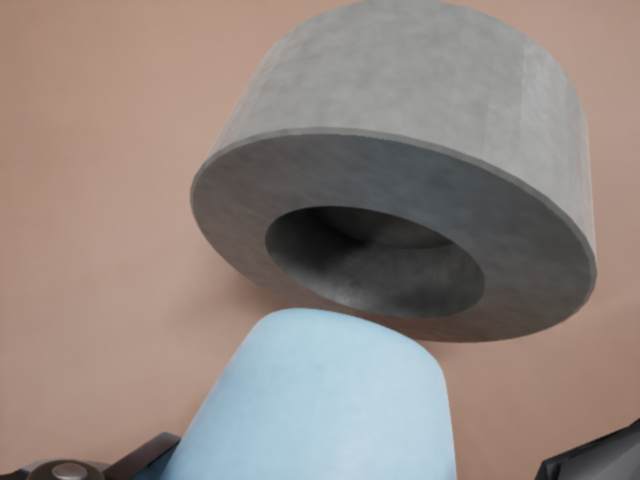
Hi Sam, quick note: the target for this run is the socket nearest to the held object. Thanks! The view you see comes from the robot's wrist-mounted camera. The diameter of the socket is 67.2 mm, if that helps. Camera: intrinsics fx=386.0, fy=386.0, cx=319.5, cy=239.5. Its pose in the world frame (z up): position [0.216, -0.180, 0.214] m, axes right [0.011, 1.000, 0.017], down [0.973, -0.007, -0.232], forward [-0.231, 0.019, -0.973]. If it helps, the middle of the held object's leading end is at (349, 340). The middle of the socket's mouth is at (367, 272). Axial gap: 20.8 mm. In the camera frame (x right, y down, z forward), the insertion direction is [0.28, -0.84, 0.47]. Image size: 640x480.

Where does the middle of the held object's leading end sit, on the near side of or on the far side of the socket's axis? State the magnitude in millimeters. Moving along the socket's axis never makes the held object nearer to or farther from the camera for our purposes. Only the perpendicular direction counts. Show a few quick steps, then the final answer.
Leading end at (349, 340), socket at (367, 272)
Gap along the axis ≈ 20.8 mm
Pushed straight in, it lands at (365, 278)
Its miss has a component of 5.9 px to the far side
Scale that way ≈ 1.35 px/mm
Offset = 5.9 / 1.35 = 4.4 mm
=> far side, 4.4 mm
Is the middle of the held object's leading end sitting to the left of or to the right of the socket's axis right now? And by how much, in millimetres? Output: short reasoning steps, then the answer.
Leading end at (349, 340), socket at (367, 272)
Gap along the axis ≈ 20.8 mm
Pushed straight in, it lands at (365, 278)
Its miss has a component of 1.1 px left
Scale that way ≈ 3.21 px/mm
Offset = 1.1 / 3.21 = 0.3 mm
=> left, 0.3 mm
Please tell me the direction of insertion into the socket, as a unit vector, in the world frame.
[-0.92, 0.30, -0.26]
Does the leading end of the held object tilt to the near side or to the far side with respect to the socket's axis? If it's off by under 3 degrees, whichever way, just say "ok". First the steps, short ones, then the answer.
If it were straight, the held object would be seen about 75° from end-on
It's seen about 74° from end-on
Its tail end leans 75 - 74 = 1° to the near side, so its leading end points to the far side
=> ok
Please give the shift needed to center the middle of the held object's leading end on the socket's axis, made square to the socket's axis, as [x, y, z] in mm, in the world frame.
[-1.1, 0.3, 4.2]
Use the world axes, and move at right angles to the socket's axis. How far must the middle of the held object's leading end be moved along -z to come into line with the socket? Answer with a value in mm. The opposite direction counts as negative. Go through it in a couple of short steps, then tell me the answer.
Move right ≈ 0.3 mm, along [0.28, 0.96, 0.09]
Move to the far side ≈ -4.4 mm, along [0.28, 0.01, -0.96]
z: 0.3 × 0.09 + -4.4 × -0.96 = 4.3 mm
=> -4.3
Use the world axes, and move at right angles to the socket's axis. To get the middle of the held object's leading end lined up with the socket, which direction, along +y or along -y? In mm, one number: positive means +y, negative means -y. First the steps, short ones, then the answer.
Move right ≈ 0.3 mm, along [0.28, 0.96, 0.09]
Move to the far side ≈ -4.4 mm, along [0.28, 0.01, -0.96]
y: 0.3 × 0.96 + -4.4 × 0.01 = 0.2 mm
=> 0.2
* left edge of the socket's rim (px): (265, 246)
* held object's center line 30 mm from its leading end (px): (321, 452)
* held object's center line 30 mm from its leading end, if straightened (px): (320, 452)
